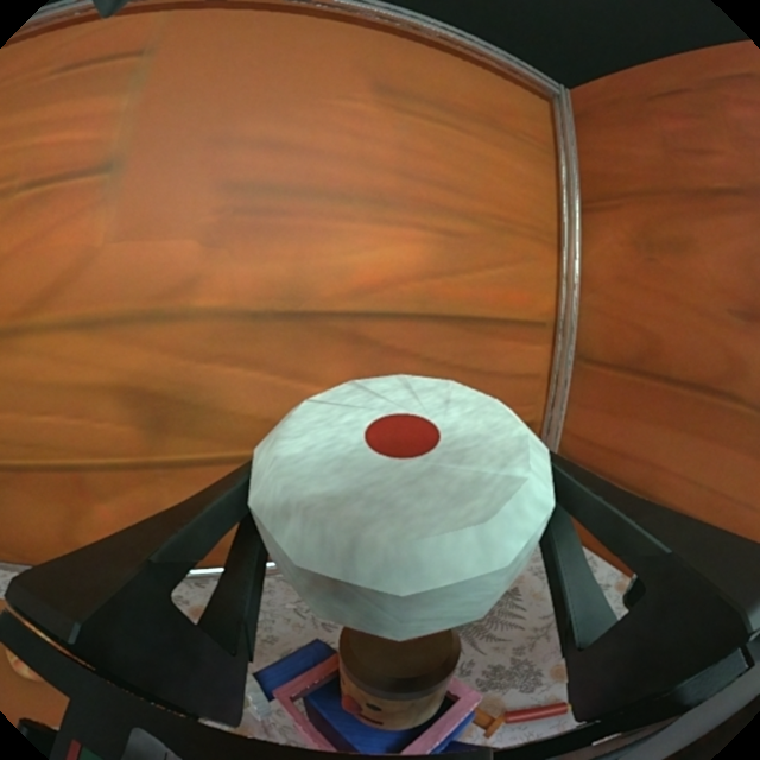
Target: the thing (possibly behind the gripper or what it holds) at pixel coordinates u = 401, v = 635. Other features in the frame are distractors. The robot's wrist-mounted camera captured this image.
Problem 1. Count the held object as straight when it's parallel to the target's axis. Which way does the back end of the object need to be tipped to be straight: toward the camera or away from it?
The back end needs to be tipped away from the camera.

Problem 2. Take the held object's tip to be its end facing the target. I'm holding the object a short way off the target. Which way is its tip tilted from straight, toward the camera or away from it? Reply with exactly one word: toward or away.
away

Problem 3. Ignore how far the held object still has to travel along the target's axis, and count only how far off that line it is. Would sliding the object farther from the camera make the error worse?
Yes

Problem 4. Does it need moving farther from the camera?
No.

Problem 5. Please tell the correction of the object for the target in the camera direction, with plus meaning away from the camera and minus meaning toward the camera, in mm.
-11.8 mm

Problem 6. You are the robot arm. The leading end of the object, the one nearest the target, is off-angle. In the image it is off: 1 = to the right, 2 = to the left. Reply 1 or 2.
1

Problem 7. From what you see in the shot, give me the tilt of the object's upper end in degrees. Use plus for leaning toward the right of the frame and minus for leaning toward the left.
-2°

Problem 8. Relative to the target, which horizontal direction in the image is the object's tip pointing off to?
Right

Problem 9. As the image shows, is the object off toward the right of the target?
No
